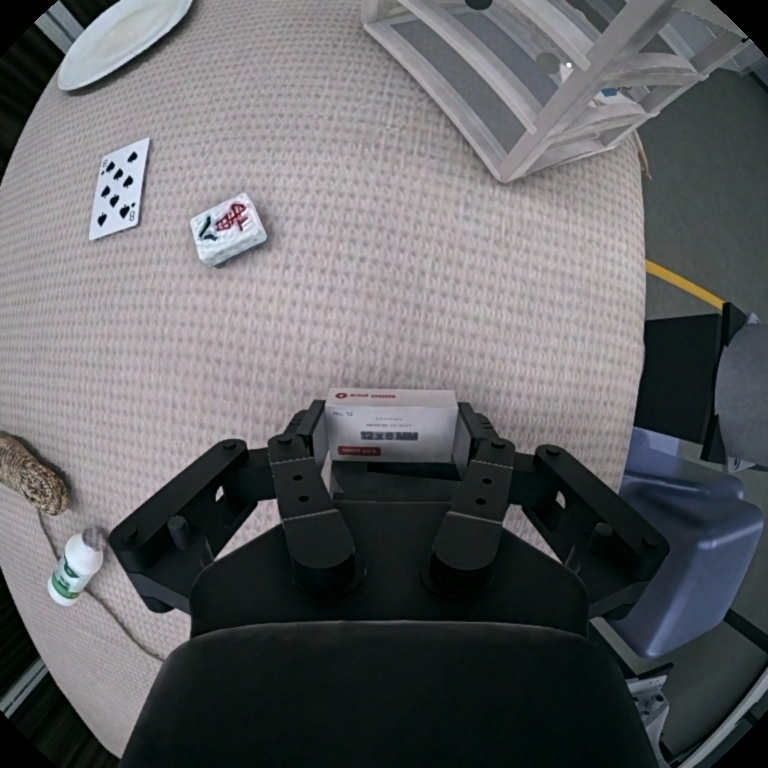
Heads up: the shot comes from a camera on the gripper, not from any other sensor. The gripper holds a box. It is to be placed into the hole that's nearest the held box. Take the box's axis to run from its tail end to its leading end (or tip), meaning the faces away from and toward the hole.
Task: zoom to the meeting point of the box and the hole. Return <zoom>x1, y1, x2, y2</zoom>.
<zoom>260, 250, 550, 540</zoom>
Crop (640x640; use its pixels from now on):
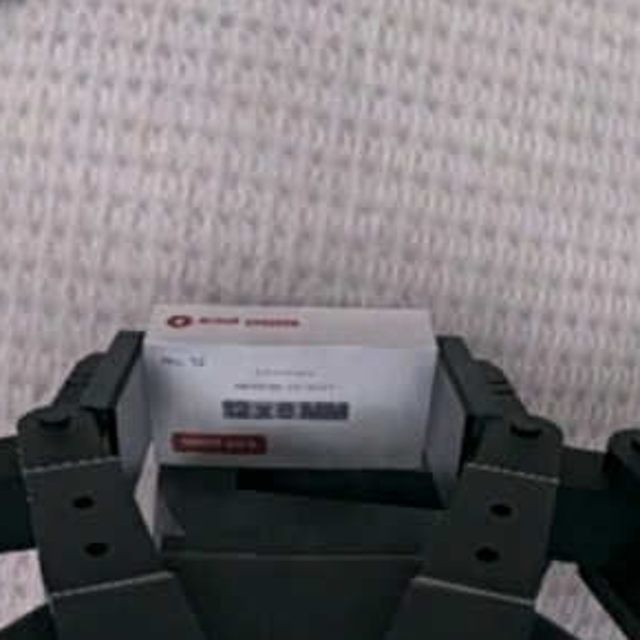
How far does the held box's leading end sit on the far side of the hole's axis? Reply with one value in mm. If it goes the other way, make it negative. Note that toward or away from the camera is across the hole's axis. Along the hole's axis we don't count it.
-5
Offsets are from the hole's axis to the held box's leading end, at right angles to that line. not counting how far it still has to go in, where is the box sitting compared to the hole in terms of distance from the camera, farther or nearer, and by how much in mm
nearer, 5 mm
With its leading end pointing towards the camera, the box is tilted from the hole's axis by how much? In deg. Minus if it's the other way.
-12
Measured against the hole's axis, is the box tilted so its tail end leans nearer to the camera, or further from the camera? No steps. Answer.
nearer
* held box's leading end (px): (287, 445)
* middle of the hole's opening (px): (363, 483)
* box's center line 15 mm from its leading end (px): (289, 388)
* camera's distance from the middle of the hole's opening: 17.2 cm
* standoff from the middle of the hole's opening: 8 mm
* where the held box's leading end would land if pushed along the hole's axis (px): (281, 477)
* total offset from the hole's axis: 19 mm
